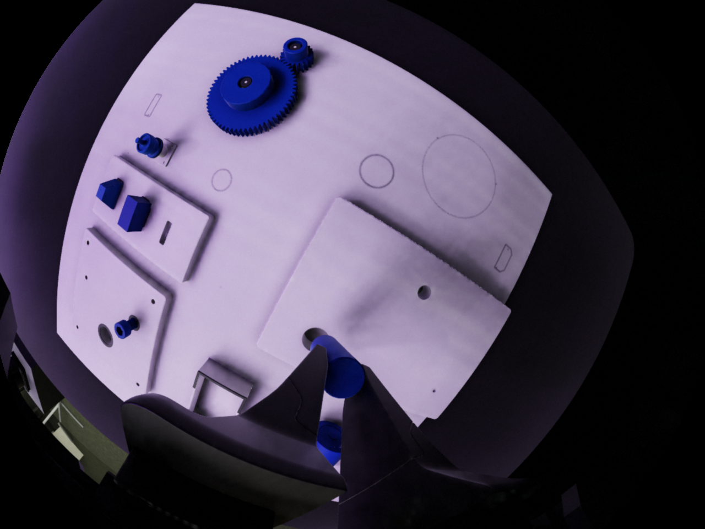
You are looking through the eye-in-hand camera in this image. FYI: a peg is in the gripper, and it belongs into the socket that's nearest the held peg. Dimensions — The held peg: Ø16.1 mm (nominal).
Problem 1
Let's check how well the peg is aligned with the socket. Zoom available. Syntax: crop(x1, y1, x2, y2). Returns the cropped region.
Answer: crop(240, 280, 390, 430)
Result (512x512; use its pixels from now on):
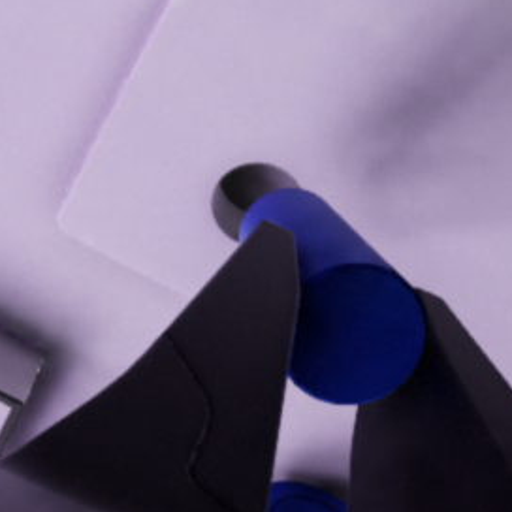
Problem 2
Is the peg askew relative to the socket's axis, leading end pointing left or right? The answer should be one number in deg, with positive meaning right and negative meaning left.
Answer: -7
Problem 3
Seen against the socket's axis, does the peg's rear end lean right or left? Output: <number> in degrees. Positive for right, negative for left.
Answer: 7
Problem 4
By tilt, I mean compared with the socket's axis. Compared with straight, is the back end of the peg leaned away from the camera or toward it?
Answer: Toward the camera
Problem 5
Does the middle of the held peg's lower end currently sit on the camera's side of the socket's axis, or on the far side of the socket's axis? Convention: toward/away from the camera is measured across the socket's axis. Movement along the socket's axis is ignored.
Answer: Camera's side
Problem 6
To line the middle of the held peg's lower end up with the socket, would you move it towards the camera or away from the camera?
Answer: Away
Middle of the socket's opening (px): (258, 206)
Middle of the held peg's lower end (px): (289, 236)
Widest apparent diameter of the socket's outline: 94 px
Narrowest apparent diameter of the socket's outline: 83 px
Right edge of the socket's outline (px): (306, 209)
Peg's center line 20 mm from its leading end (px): (309, 268)
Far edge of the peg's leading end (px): (289, 285)
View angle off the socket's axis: 25°
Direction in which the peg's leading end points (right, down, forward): [-0.24, 0.11, 0.96]
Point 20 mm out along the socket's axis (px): (254, 259)
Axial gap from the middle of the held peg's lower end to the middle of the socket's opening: 18.6 mm
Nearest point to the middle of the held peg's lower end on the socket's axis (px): (254, 254)
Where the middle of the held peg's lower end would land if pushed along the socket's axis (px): (290, 189)
